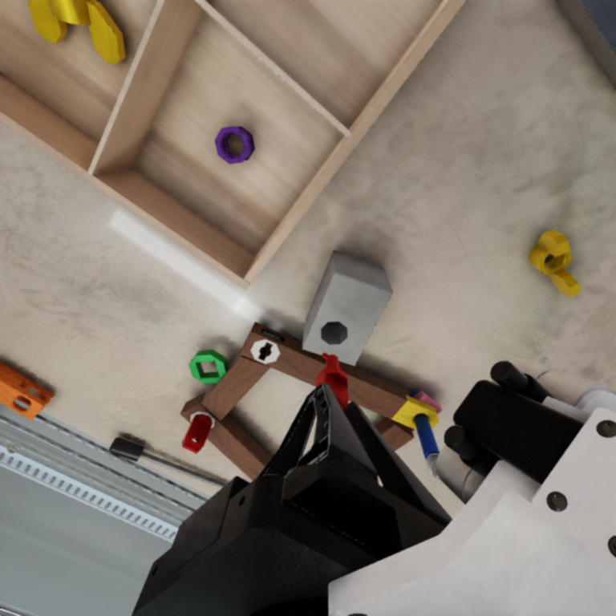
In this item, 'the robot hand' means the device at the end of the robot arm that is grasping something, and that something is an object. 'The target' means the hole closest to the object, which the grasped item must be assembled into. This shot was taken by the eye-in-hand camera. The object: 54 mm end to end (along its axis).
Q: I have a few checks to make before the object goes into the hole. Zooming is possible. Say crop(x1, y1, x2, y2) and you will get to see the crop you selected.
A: crop(280, 320, 380, 420)
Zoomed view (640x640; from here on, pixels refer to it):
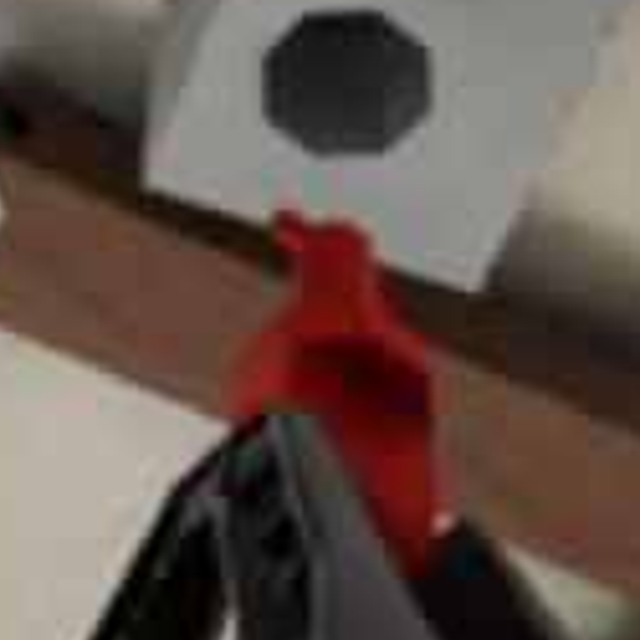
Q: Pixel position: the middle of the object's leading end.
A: (334, 244)
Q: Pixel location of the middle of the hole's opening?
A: (345, 85)
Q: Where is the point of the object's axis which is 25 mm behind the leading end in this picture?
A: (333, 406)
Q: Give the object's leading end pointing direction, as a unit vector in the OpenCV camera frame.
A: [0.07, -0.46, 0.88]
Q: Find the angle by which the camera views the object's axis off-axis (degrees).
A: 36.0°
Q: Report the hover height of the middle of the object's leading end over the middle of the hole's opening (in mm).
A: 27.9 mm
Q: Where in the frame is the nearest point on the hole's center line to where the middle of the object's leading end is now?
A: (349, 231)
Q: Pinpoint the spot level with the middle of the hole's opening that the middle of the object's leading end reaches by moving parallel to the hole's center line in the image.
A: (332, 97)
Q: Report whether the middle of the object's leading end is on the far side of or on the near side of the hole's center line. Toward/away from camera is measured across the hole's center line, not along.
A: far side
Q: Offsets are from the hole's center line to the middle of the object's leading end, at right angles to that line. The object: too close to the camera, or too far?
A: Too far
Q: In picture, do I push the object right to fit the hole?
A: Yes
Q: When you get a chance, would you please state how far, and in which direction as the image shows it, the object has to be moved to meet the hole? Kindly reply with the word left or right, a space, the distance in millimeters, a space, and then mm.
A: right 1.5 mm
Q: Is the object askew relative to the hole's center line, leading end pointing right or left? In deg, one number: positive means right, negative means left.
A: 0.7
